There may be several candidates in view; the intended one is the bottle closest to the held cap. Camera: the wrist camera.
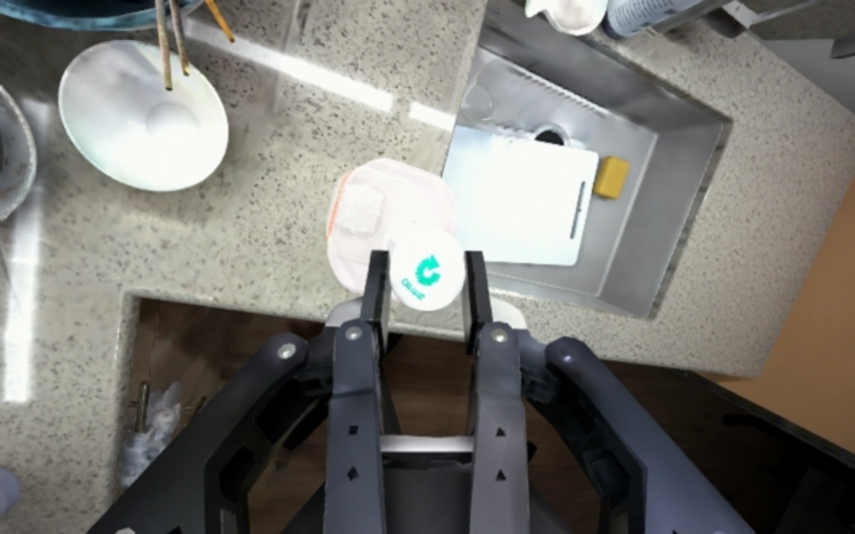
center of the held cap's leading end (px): [427, 263]
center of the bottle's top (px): [424, 254]
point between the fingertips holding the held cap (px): [427, 266]
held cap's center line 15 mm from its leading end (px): [428, 271]
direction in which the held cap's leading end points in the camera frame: [-0.01, -0.24, 0.97]
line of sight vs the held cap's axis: 13°
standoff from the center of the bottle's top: 6.3 mm
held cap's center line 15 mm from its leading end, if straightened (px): [438, 271]
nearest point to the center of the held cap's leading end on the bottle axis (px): [427, 257]
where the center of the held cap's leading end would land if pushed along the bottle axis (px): [423, 260]
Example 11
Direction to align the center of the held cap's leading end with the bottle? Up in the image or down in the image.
up
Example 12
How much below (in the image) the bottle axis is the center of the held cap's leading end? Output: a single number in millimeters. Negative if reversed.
2.6
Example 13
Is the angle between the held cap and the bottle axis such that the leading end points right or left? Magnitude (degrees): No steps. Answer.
17° right
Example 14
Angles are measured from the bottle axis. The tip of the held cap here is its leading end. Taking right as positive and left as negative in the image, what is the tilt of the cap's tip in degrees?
17°
